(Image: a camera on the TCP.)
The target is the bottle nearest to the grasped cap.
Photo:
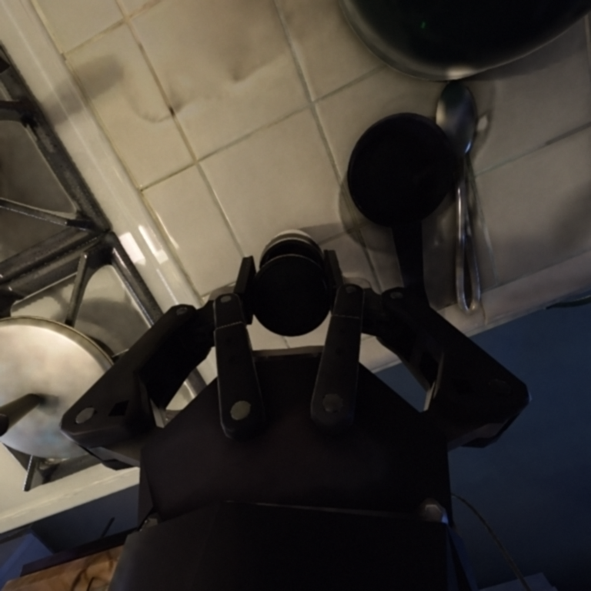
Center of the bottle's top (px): (292, 273)
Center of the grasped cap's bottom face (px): (291, 292)
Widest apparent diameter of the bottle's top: 67 px
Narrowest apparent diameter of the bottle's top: 65 px
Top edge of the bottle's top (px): (292, 238)
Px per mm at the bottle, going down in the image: 1.7
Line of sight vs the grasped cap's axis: 11 deg
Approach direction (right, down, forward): [0.00, -0.27, 0.96]
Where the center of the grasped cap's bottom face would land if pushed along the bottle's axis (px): (291, 290)
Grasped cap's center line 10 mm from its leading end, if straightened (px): (291, 297)
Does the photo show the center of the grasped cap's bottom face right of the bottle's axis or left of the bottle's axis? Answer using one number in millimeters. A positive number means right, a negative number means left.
0
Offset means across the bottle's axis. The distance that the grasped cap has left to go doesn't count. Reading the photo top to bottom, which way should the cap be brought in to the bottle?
Toward the top
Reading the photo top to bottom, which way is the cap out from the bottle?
Toward the bottom
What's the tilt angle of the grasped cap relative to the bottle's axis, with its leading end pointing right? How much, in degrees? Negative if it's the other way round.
1
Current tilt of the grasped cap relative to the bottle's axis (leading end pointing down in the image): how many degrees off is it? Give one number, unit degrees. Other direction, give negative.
4
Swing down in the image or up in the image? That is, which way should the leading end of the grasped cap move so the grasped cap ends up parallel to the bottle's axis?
Up
